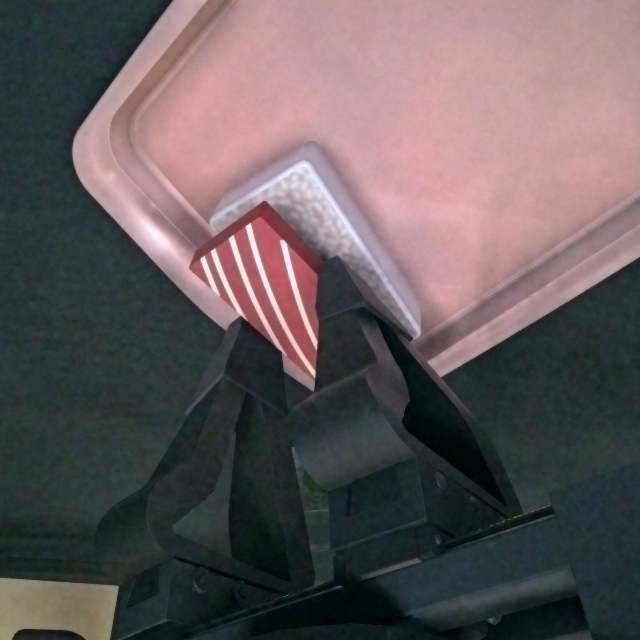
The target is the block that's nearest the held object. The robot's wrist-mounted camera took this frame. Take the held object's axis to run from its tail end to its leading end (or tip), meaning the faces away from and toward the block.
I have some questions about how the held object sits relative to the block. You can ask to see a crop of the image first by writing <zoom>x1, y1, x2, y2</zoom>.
<zoom>110, 90, 490, 470</zoom>
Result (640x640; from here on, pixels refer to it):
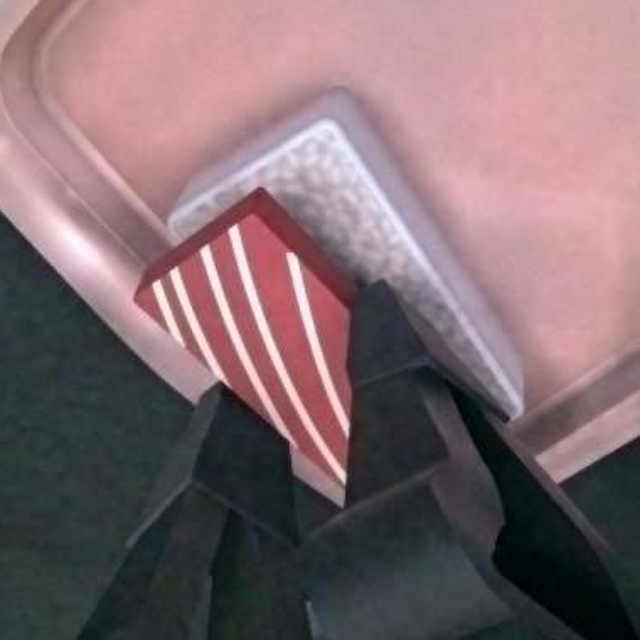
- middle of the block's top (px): (351, 323)
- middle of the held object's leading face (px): (340, 365)
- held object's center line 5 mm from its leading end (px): (338, 382)
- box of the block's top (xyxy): [161, 119, 527, 488]
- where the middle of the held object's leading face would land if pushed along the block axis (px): (347, 335)
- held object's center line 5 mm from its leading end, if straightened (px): (337, 380)
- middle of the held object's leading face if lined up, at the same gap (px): (345, 353)
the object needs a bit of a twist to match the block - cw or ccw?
cw
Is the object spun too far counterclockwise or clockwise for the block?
Counterclockwise
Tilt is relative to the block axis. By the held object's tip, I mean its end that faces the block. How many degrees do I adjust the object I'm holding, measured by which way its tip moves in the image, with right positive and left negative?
3.1°
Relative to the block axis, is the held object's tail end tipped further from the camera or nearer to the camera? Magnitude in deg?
further, 5.6 deg
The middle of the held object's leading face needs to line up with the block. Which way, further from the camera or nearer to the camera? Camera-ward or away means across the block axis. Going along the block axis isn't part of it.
nearer
